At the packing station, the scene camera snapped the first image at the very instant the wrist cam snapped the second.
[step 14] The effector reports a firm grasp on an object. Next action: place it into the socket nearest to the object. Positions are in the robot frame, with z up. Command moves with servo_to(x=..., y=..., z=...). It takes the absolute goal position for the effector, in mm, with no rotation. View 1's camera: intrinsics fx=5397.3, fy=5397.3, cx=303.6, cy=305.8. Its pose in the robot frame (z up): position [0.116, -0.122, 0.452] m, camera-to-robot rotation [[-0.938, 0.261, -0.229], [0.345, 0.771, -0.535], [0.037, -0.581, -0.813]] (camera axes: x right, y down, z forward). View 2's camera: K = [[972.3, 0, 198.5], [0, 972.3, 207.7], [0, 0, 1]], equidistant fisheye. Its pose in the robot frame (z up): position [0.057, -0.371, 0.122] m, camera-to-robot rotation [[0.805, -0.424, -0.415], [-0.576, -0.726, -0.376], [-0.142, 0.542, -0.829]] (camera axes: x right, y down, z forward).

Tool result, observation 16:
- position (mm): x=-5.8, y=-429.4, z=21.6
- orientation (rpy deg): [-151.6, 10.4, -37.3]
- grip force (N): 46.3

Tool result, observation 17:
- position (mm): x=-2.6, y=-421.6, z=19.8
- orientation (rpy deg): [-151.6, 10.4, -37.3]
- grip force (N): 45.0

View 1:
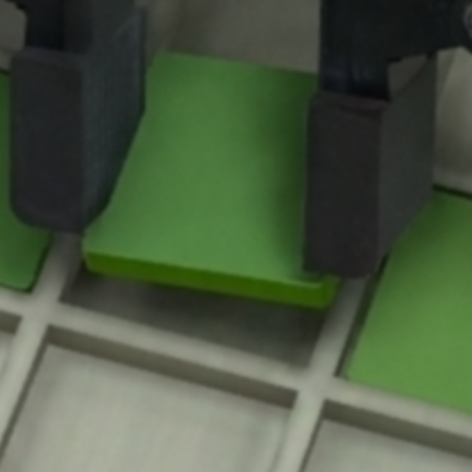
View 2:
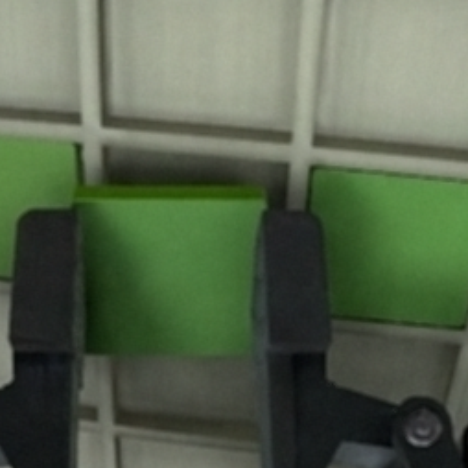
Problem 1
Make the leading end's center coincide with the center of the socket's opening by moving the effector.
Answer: servo_to(x=-0.9, y=-423.0, z=10.7)
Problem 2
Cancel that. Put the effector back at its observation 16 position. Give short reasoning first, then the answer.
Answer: Now at x=-2.6, y=-421.6, z=19.8
Move by x=-3.2, y=-7.8, z=1.8
x: -2.6 - 3.2 = -5.8
y: -421.6 - 7.8 = -429.4
z: 19.8 + 1.8 = 21.6
So: servo_to(x=-5.8, y=-429.4, z=21.6)
